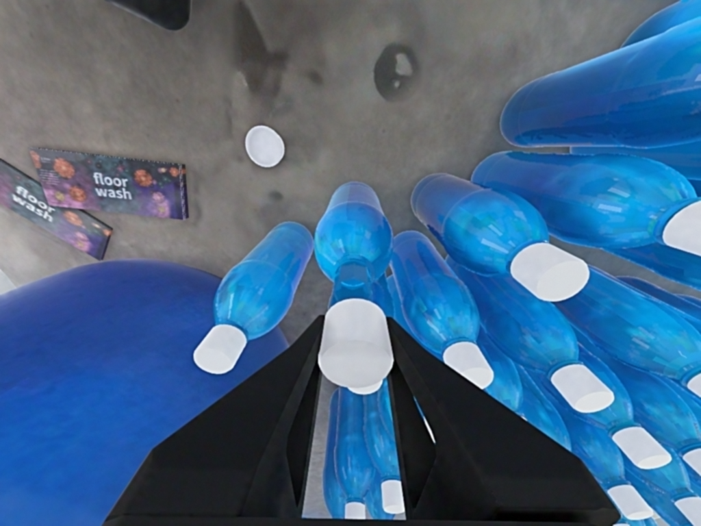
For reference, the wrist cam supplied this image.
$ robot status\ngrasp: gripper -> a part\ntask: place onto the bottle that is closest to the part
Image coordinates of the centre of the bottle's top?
x=352, y=293

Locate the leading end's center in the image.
x=355, y=323

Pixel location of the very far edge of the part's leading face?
x=354, y=346

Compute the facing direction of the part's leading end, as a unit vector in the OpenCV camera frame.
[0.01, -0.46, 0.89]

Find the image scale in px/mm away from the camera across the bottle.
1.3

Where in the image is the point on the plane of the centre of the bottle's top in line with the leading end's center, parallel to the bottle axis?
x=355, y=286

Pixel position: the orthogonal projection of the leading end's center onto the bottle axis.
x=351, y=332

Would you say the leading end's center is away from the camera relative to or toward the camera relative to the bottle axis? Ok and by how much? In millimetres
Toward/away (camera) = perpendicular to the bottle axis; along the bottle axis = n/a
5.7 mm toward

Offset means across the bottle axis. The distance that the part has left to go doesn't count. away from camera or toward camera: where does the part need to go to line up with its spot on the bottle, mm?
away from camera, 5.7 mm

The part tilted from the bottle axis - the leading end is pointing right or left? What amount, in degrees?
1° left

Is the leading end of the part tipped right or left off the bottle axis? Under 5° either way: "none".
none
